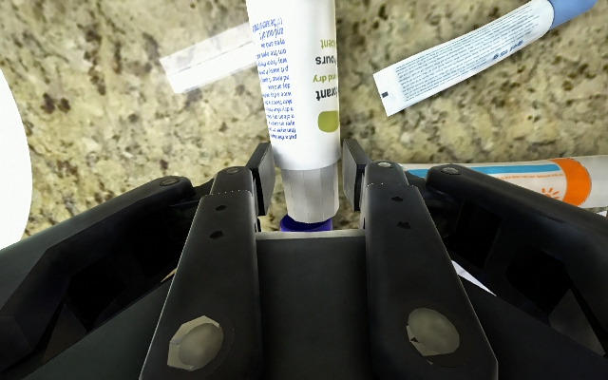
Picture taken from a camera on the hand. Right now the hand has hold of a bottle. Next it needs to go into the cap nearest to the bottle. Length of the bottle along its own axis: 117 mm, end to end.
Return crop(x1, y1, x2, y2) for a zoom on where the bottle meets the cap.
crop(130, 0, 440, 310)
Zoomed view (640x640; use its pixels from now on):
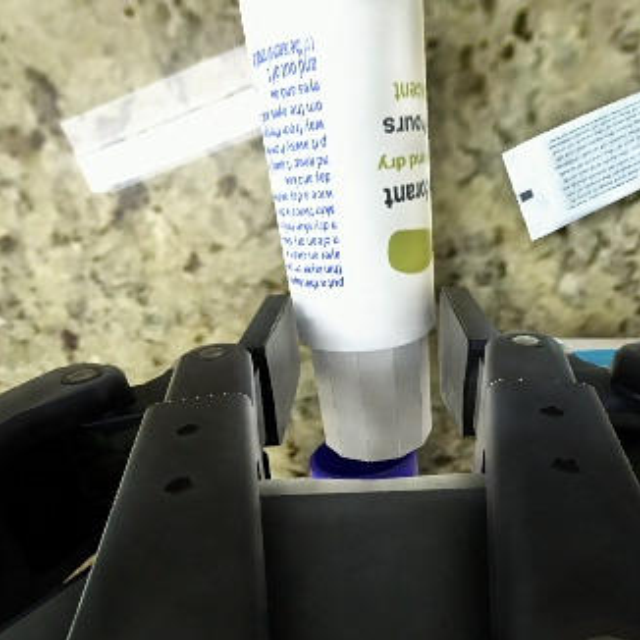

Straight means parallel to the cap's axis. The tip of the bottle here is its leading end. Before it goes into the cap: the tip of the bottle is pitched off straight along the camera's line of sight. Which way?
Away from the lens

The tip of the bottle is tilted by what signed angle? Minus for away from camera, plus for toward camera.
-9°

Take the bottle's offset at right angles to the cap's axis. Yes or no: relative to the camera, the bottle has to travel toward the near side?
No

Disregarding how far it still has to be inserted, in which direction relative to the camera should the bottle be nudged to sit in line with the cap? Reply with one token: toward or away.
away

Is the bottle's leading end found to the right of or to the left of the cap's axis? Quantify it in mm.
right, 5.7 mm

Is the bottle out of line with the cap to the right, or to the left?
right
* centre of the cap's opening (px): [362, 451]
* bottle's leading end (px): [377, 429]
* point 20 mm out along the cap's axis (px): [355, 397]
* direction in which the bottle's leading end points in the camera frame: [0.11, 0.88, 0.47]
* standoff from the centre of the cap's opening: 14.1 mm
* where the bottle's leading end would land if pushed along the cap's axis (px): [381, 470]
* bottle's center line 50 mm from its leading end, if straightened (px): [358, 260]
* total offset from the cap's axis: 15.6 mm
